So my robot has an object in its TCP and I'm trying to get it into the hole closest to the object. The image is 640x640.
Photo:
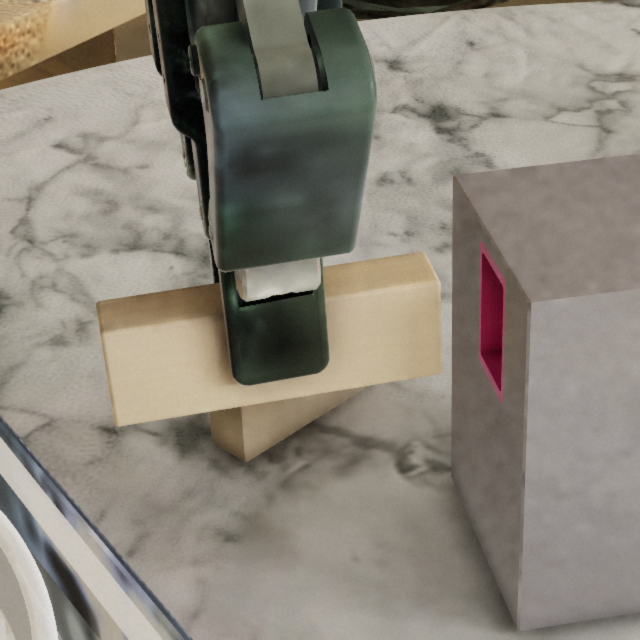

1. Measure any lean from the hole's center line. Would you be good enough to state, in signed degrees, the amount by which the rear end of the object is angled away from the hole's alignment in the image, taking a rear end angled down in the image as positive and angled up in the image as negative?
+2°
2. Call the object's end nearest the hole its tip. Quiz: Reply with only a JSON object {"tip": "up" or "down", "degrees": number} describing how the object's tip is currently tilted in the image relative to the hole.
{"tip": "up", "degrees": 2}
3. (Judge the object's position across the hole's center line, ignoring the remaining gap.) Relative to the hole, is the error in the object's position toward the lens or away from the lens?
Toward the lens
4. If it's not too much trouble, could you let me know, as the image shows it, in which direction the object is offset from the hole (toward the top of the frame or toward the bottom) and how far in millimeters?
Toward the top of the frame, 3.8 mm
